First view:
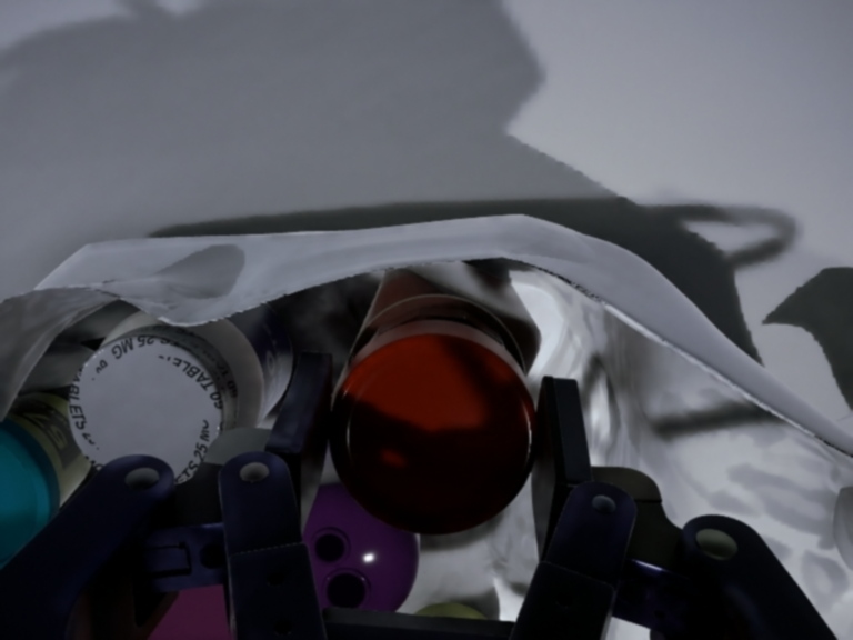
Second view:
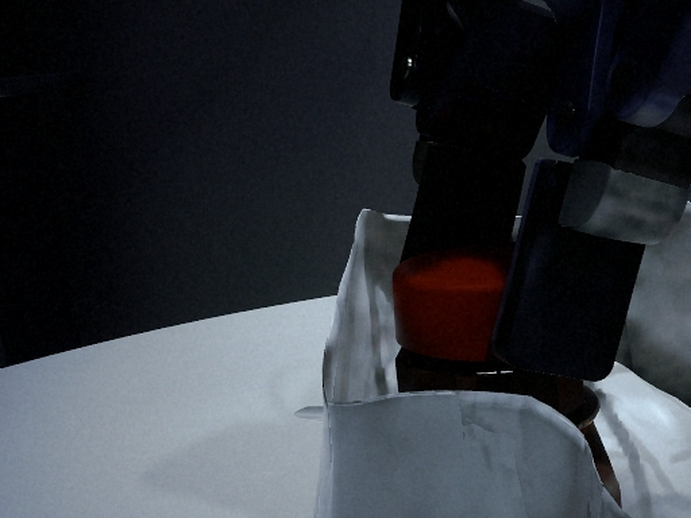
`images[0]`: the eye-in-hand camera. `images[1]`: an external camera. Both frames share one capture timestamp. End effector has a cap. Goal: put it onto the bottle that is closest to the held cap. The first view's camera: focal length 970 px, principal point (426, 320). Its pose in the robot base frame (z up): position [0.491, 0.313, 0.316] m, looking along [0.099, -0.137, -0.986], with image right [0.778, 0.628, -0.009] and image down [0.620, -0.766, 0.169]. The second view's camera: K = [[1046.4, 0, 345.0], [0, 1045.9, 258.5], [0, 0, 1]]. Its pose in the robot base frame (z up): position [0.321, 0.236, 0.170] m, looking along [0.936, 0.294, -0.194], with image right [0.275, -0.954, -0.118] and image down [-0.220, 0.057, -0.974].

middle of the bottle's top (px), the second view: (487, 347)
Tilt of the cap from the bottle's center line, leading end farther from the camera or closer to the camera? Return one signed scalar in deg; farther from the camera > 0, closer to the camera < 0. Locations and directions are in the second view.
-1
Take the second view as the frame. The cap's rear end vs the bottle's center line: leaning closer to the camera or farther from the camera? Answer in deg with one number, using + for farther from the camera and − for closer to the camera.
1
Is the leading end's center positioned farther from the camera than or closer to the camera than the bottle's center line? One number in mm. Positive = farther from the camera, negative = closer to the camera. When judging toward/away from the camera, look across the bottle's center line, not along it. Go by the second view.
1
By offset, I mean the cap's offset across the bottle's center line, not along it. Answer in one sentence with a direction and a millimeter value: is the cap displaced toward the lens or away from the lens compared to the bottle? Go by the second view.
It is displaced 1 mm away from the lens.
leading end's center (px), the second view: (503, 330)
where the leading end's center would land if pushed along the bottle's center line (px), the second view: (504, 343)
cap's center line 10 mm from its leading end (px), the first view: (433, 432)
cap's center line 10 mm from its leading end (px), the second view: (500, 282)
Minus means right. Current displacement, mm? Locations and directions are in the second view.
-3 mm
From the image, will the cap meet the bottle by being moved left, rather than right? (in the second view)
Yes
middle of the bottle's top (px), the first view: (435, 398)
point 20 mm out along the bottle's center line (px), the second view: (478, 251)
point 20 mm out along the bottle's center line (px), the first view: (435, 422)
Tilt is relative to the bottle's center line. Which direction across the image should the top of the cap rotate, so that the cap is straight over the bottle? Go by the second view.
Left
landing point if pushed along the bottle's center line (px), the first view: (433, 414)
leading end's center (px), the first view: (433, 417)
